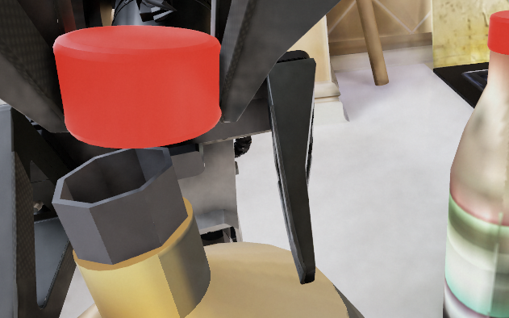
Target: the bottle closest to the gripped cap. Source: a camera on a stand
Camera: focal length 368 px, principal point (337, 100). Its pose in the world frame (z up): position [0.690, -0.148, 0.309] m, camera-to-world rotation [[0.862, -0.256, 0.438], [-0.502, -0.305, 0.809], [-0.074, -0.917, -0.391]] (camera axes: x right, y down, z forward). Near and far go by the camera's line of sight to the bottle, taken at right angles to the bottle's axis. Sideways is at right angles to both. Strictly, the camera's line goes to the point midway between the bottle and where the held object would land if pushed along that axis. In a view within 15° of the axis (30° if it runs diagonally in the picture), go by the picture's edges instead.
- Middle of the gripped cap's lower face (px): (150, 121)
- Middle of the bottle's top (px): (116, 172)
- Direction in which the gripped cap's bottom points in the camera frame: [-0.09, 0.94, 0.32]
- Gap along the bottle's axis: 12 mm
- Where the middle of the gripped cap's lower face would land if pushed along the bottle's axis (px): (163, 163)
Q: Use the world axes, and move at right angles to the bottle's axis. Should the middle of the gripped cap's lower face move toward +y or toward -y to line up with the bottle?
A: +y
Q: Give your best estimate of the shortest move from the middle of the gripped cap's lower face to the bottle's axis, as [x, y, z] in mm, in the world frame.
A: [-10.4, 3.2, 0.0]
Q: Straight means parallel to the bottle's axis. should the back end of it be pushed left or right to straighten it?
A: left
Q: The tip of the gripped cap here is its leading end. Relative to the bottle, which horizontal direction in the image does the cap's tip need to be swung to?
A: Right
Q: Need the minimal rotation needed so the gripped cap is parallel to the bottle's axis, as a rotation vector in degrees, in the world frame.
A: [-1, -10, 0]
